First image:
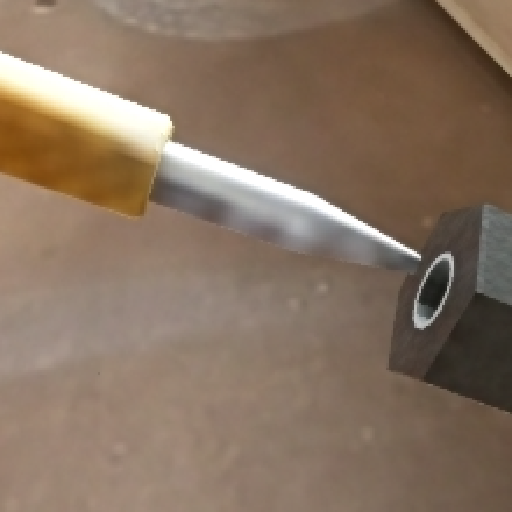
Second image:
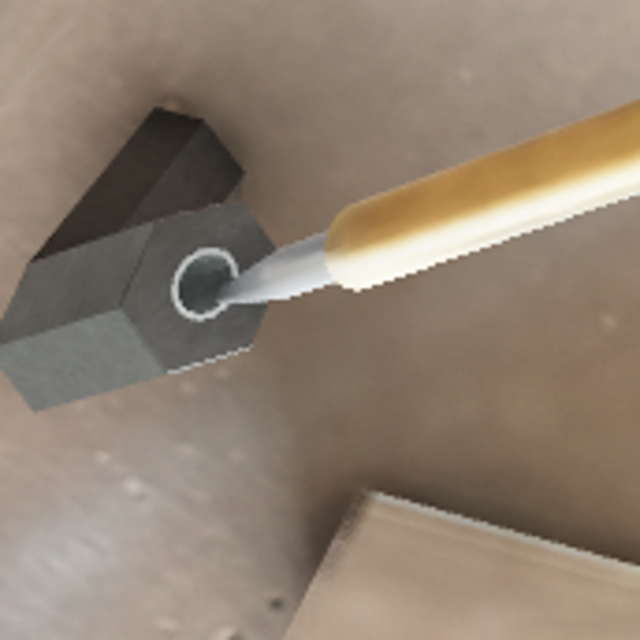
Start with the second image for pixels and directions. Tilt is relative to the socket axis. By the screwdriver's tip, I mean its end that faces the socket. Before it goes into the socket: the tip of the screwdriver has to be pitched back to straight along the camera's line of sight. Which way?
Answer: Away from the lens
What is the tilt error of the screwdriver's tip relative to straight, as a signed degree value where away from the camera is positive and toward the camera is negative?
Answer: -4.0°
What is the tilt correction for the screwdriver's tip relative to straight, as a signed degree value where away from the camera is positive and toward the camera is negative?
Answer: +4.0°
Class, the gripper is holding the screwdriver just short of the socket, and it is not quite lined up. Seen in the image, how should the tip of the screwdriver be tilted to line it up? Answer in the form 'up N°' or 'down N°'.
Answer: up 1.7°
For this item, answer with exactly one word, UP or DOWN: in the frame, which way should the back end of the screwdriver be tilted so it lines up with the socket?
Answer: DOWN
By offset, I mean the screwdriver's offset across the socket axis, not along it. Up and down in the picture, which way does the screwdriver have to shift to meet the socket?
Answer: Up
